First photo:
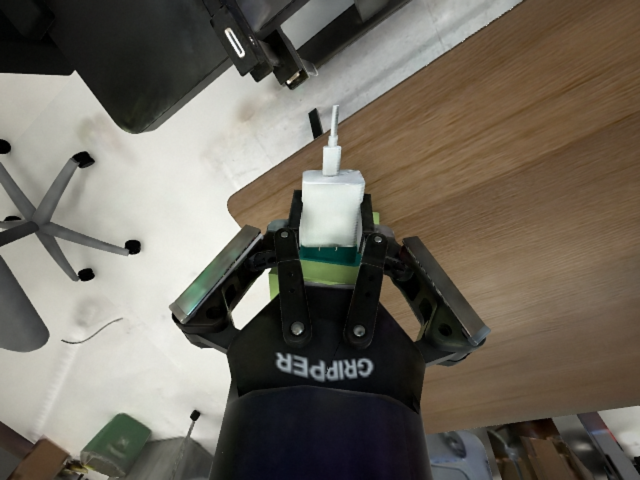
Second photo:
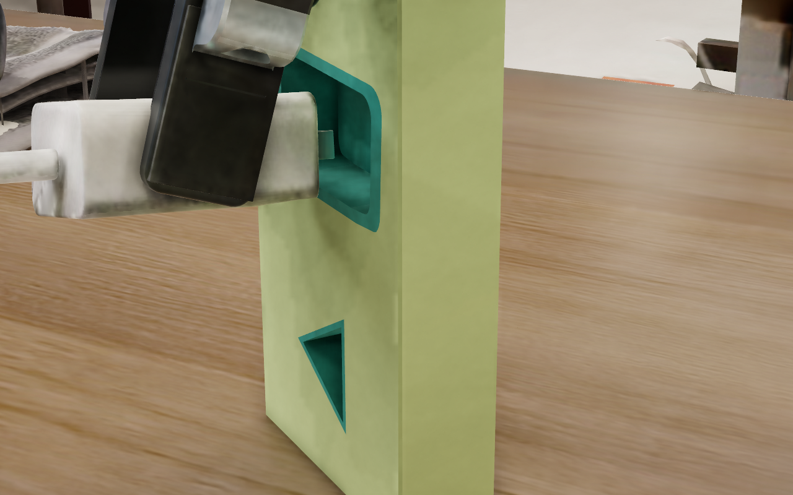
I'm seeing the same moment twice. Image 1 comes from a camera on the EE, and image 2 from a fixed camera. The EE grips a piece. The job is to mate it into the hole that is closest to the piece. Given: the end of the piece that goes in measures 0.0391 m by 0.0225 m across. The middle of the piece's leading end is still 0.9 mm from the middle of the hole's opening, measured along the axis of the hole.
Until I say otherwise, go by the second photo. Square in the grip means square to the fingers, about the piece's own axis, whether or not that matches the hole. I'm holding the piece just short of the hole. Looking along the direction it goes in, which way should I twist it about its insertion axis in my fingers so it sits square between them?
Clockwise
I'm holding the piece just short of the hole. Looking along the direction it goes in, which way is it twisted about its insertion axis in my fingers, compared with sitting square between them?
Counterclockwise
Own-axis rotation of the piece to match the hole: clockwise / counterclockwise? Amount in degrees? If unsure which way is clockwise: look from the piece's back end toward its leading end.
Clockwise, 16 deg
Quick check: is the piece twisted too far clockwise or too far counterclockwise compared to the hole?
counterclockwise
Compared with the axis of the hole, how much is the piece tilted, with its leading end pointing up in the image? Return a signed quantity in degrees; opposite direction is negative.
-5
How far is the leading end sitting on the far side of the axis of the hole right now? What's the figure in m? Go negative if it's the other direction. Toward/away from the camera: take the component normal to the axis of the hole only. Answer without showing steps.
0.000
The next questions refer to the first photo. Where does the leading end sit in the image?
(327, 248)
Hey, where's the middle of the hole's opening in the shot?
(327, 251)
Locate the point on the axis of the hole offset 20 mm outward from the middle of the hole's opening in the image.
(328, 226)
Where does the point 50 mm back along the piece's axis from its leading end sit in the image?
(331, 185)
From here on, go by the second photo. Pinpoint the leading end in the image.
(321, 144)
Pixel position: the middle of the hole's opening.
(323, 132)
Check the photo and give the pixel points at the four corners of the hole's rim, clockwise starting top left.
(279, 49), (370, 94), (371, 221), (283, 164)
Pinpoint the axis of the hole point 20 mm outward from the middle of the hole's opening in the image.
(235, 146)
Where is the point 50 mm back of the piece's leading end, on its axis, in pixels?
(87, 157)
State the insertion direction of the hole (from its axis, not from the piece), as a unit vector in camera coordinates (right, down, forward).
[0.88, -0.17, 0.45]
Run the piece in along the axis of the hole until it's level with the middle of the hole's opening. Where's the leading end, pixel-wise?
(324, 144)
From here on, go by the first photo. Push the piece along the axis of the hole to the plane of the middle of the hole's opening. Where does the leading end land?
(327, 249)
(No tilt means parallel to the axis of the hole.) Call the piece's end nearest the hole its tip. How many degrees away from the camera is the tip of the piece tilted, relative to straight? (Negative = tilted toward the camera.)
5°
